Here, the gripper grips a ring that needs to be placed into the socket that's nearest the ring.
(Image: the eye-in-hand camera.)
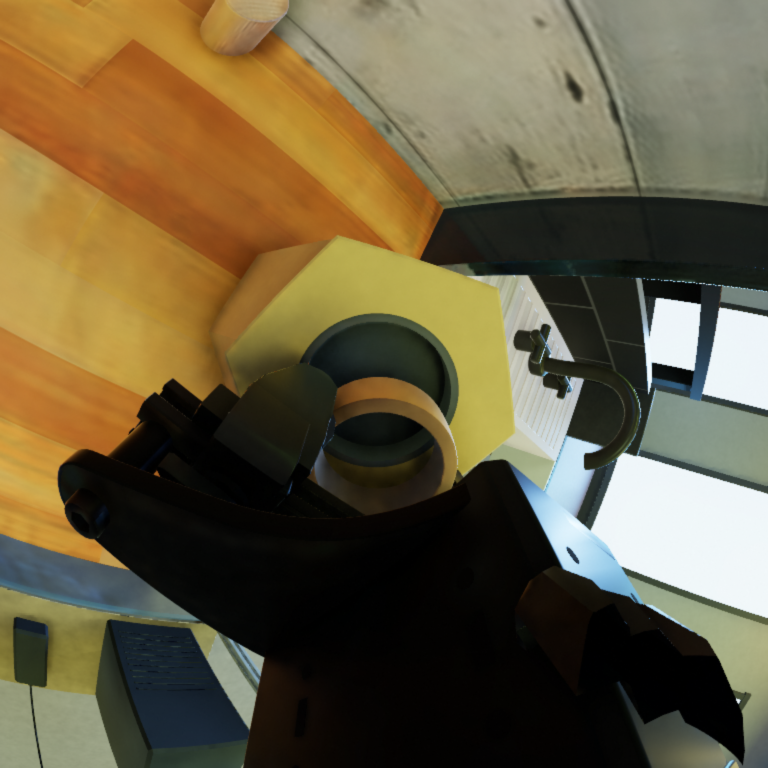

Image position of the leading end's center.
(378, 442)
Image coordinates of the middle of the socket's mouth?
(376, 396)
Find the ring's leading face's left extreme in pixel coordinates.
(309, 445)
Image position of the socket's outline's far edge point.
(380, 460)
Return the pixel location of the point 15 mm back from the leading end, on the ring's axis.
(379, 471)
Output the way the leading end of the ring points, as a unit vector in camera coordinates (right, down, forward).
[-0.03, -0.35, 0.94]
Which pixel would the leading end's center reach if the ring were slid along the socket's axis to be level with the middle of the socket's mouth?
(377, 438)
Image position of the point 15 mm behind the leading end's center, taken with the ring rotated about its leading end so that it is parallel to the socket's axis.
(379, 470)
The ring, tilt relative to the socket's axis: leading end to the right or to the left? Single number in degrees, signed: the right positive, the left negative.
+1
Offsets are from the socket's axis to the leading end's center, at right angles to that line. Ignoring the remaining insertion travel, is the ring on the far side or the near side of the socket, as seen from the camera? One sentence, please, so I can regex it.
It is on the far side.
